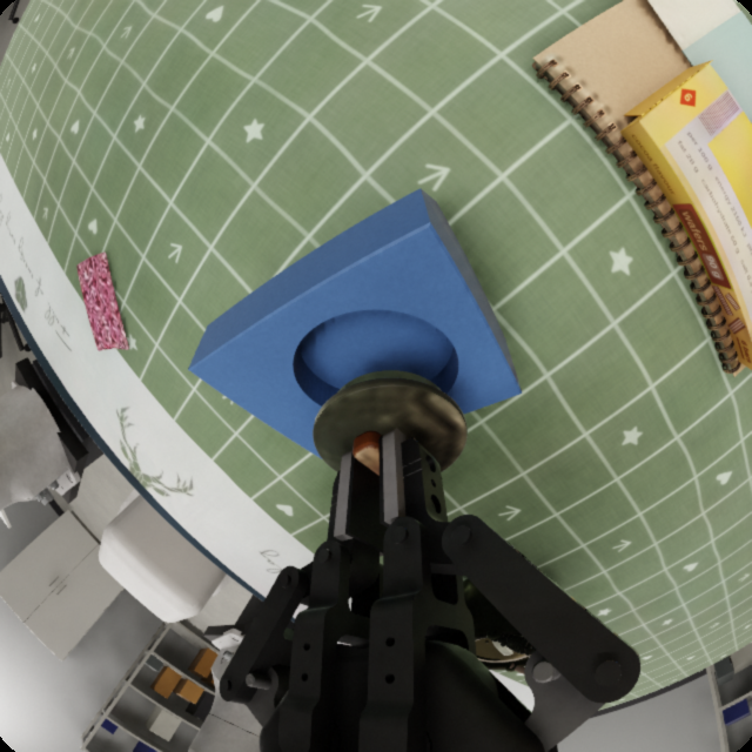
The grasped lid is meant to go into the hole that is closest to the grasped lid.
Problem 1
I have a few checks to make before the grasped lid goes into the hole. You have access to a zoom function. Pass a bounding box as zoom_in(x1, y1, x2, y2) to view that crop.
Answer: zoom_in(200, 180, 520, 500)
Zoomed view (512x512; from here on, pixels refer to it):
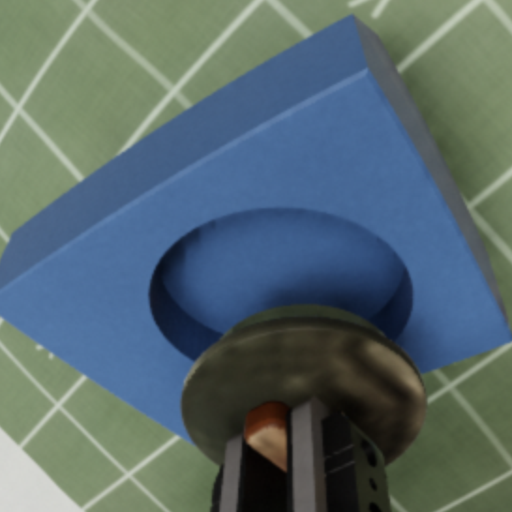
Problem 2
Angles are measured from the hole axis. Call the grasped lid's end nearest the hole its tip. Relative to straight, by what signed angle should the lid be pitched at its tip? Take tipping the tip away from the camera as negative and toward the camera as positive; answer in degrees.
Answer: +11°
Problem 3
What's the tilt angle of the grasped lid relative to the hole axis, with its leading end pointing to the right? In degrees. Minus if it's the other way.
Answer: 1
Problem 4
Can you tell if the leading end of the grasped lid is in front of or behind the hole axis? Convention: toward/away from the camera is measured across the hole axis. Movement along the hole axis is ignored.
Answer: Behind
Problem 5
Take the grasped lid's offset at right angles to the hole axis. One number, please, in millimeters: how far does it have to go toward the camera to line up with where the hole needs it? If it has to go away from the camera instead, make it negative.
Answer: +18.3 mm
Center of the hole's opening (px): (281, 310)
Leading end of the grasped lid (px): (303, 378)
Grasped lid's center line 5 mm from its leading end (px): (303, 393)
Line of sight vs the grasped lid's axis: 45°
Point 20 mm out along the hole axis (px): (280, 381)
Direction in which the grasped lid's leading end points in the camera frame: [0.02, -0.63, 0.78]
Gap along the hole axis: 7.3 mm
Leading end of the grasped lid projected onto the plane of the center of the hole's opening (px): (303, 355)
